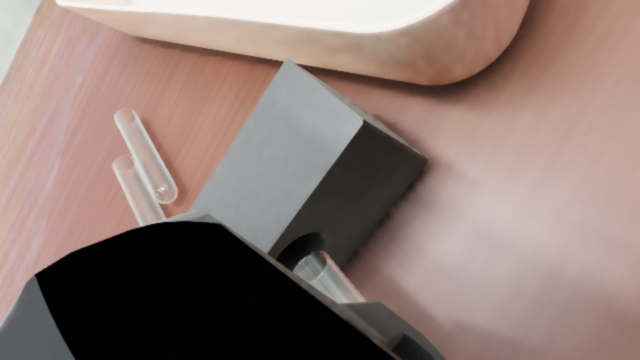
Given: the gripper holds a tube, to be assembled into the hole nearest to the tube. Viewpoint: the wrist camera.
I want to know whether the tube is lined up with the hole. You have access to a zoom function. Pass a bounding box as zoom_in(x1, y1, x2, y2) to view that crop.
zoom_in(240, 200, 350, 310)
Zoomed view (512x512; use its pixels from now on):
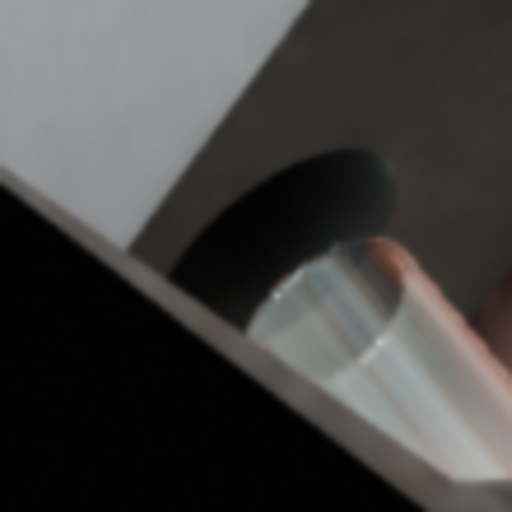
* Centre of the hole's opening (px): [279, 256]
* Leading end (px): [327, 315]
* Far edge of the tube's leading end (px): [359, 357]
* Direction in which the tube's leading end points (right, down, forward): [-0.53, -0.51, 0.67]
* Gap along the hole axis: 2.2 mm
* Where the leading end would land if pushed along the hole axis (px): [307, 288]
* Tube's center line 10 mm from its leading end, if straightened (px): [426, 446]
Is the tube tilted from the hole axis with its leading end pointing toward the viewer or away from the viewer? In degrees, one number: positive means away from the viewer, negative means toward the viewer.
9
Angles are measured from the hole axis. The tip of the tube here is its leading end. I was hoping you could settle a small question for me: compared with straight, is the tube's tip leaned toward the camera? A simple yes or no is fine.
No
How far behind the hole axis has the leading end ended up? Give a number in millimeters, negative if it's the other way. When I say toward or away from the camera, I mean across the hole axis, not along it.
5.5
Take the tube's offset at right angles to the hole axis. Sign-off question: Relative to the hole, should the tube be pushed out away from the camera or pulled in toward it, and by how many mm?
In toward the camera, 5.5 mm
